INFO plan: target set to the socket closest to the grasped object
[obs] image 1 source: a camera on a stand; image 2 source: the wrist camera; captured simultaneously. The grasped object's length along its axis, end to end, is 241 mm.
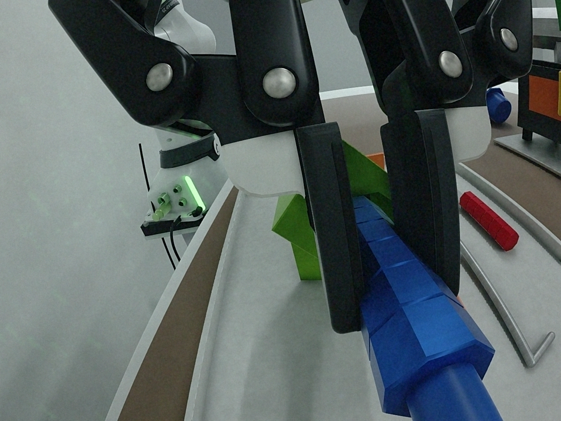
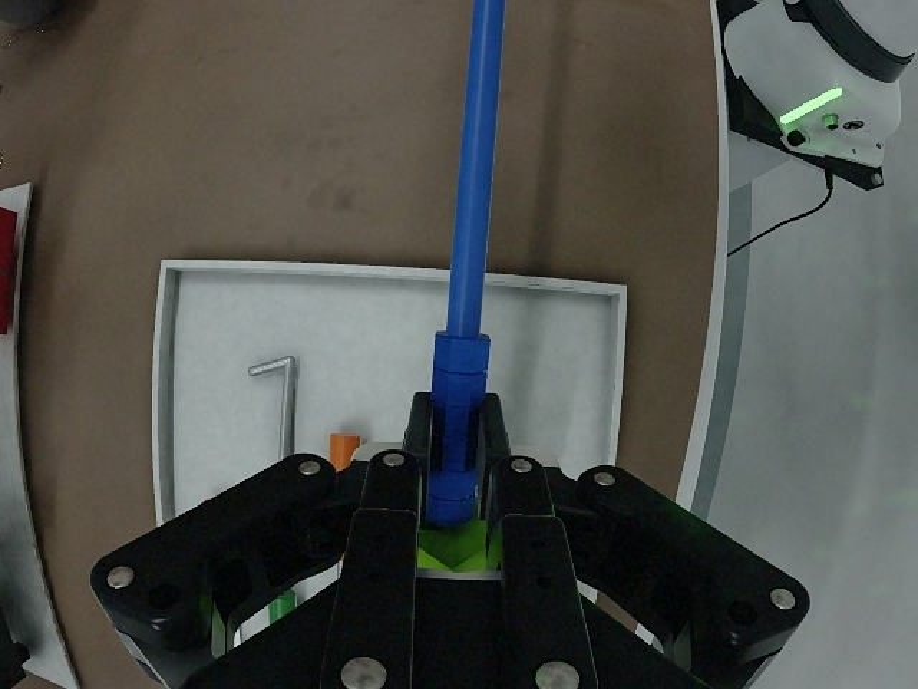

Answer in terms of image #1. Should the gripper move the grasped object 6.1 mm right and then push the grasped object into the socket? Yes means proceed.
No. Tilt the grasped object's rear end 4° up in the image, pivoting on its leading end. Then make that move, and slide it straight in.
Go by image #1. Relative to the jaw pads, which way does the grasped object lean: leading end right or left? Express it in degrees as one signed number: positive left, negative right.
-1
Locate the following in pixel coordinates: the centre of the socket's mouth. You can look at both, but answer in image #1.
(372, 221)
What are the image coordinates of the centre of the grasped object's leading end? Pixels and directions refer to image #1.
(355, 221)
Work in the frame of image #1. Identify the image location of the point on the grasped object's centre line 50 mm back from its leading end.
(418, 337)
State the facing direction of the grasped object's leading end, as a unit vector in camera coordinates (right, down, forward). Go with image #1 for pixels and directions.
[0.04, -0.33, 0.94]
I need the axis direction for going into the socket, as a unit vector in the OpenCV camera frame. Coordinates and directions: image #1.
[0.04, -0.26, 0.97]
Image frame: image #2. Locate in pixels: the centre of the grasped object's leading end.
(447, 514)
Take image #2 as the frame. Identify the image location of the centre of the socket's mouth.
(429, 513)
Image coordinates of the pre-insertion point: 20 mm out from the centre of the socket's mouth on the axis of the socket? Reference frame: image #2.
(432, 461)
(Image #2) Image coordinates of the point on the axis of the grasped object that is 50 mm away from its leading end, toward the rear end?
(459, 367)
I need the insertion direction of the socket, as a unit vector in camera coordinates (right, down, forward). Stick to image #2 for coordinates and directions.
[-0.06, 0.97, 0.24]
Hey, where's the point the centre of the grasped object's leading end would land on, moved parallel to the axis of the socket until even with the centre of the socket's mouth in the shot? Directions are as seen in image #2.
(447, 517)
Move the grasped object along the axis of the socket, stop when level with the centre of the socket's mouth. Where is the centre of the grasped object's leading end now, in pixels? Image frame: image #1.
(354, 219)
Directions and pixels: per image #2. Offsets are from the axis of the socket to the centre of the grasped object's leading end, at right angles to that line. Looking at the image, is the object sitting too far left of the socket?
No
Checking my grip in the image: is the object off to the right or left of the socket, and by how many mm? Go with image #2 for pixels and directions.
Right, 5.9 mm
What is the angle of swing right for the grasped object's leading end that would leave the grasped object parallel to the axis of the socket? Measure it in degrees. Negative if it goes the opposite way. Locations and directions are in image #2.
1
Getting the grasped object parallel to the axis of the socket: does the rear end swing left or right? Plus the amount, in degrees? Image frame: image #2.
left, 1°
